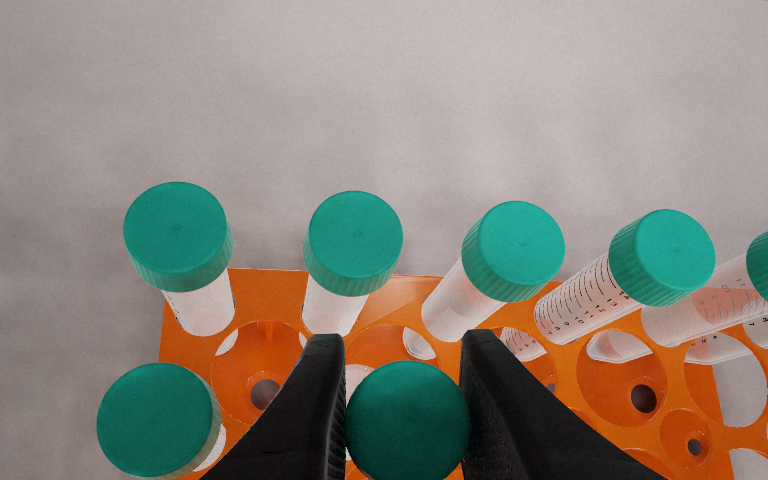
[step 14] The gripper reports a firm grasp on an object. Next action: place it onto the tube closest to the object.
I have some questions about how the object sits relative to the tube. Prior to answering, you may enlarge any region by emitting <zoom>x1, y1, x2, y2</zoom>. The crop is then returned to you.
<zoom>260, 220, 520, 480</zoom>
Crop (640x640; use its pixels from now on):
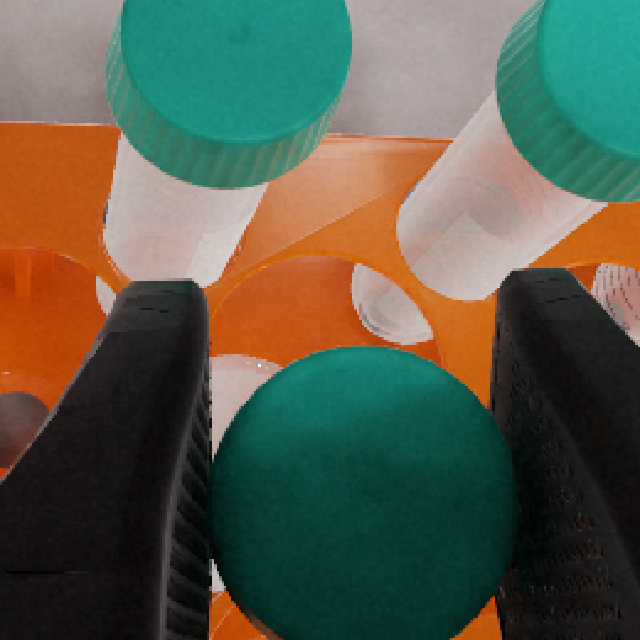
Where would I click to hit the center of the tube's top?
(234, 462)
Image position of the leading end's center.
(357, 507)
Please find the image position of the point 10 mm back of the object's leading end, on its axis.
(364, 500)
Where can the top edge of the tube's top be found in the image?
(236, 353)
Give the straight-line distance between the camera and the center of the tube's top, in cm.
12.5 cm
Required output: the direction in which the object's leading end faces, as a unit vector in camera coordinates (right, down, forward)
[-0.02, 0.32, 0.95]
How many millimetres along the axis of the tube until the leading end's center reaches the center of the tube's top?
Hard to tell when looking along the axis: probably 3 to 16 mm. A side view would settle it.
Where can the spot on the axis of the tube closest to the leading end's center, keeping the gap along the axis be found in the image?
(251, 446)
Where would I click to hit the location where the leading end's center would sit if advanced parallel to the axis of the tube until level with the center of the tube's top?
(331, 518)
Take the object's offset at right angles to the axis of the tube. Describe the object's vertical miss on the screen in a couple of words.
Too far down
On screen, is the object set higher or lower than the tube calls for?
lower
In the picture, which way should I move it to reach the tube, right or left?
left
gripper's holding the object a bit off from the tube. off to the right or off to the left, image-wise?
to the right
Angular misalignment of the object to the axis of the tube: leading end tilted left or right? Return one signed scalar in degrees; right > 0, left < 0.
+8.3
